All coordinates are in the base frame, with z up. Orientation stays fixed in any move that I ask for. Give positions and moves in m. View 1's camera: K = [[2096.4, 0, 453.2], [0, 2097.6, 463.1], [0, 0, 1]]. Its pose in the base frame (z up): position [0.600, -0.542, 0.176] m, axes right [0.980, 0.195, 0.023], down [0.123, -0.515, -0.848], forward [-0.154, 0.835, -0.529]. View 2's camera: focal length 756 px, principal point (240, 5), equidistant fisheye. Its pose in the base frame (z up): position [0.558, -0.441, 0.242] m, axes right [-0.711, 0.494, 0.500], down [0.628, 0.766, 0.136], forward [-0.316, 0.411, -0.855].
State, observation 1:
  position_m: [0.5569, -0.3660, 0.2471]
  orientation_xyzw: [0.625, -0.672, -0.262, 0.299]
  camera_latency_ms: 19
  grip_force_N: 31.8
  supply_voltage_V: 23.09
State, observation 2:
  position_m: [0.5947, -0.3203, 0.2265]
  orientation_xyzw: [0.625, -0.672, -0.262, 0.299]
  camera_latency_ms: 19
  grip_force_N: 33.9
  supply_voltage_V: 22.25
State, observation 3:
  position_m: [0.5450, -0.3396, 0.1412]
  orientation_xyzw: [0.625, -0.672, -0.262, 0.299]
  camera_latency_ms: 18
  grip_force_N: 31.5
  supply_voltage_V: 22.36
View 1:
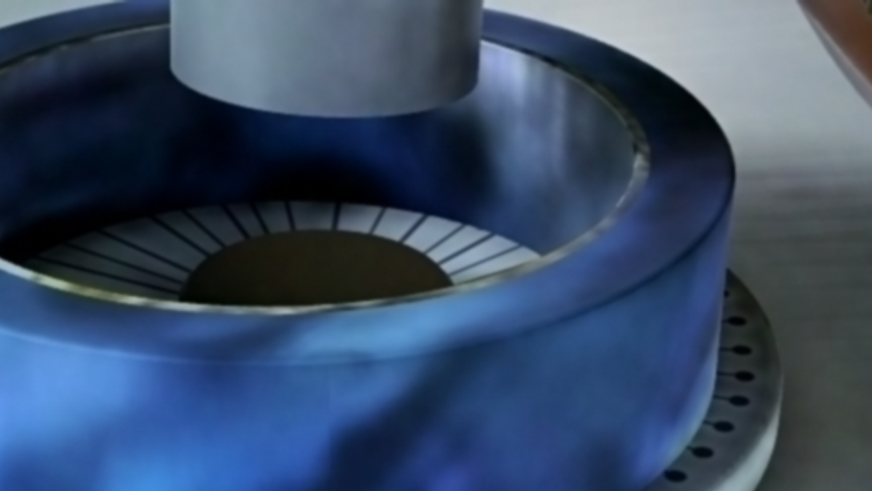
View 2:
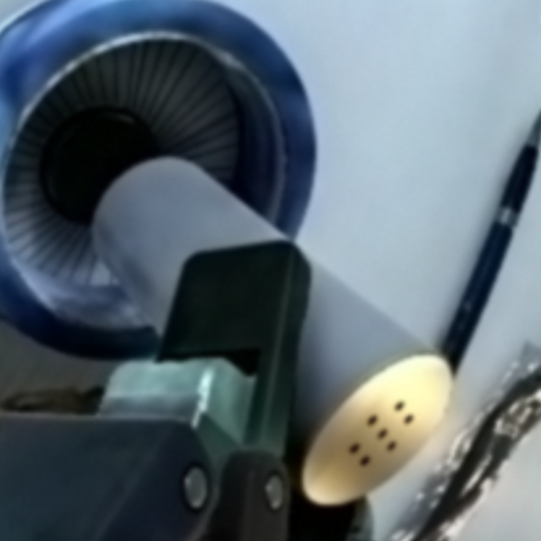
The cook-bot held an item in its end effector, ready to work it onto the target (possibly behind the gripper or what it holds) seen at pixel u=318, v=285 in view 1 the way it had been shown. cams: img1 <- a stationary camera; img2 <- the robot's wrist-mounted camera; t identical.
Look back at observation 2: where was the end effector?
[0.5947, -0.3203, 0.2265]
